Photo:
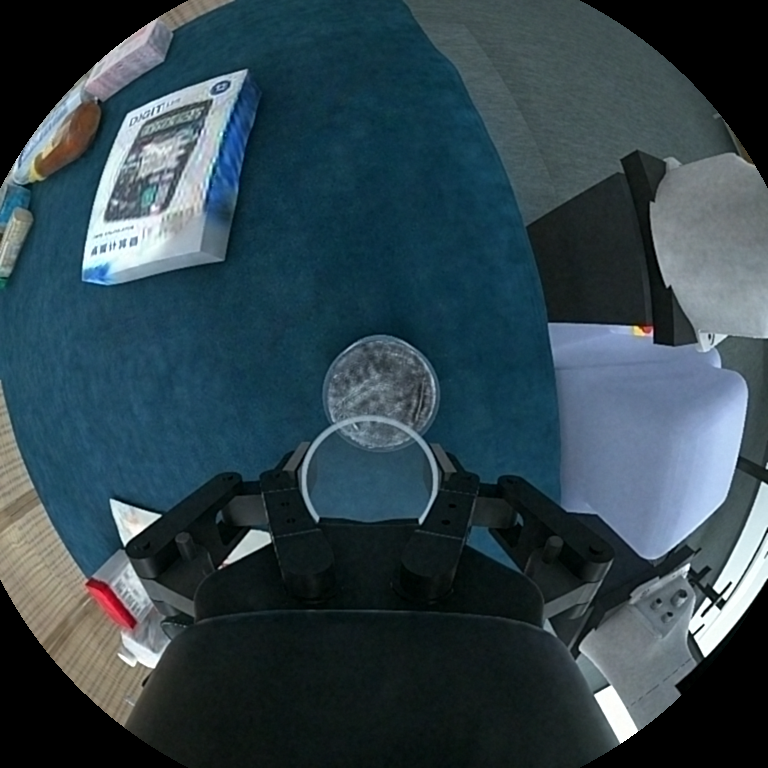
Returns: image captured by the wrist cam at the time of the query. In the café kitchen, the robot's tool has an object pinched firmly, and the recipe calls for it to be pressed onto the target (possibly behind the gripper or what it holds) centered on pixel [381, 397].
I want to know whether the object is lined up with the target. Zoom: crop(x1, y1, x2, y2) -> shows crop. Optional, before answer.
crop(170, 290, 520, 640)
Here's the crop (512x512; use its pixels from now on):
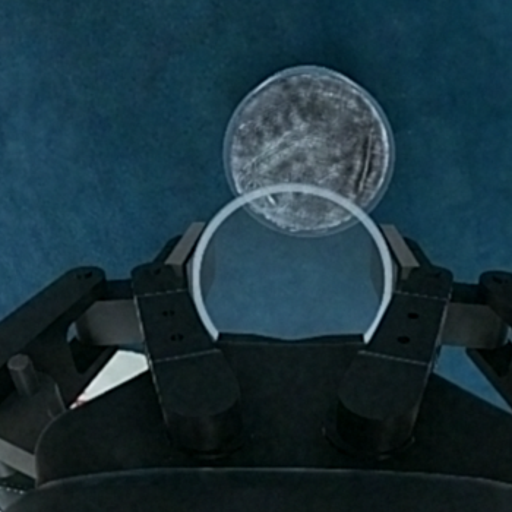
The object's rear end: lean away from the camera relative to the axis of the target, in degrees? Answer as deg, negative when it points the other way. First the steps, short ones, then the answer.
If it were straight, the object would be seen about 30° from end-on
It's seen about 15° from end-on
Its rear end leans 30 - 15 = 15° towards the camera, so its leading end points away from the camera
=> -15
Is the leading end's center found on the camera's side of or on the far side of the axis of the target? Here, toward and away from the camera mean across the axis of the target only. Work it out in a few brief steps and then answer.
Leading end at (292, 278), target at (309, 157)
Gap along the axis ≈ 22.3 mm
Pushed straight on, it lands at (293, 247)
Its miss has a component of 90.0 px away from the camera
Scale that way ≈ 2.76 px/mm
Offset = 90.0 / 2.76 = 32.6 mm
=> Far side
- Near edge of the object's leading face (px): (294, 182)
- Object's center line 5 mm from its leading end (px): (292, 282)
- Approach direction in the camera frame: [-0.02, -0.19, 0.98]
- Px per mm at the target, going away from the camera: 2.9
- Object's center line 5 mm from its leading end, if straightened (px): (291, 286)
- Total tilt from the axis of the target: 15°
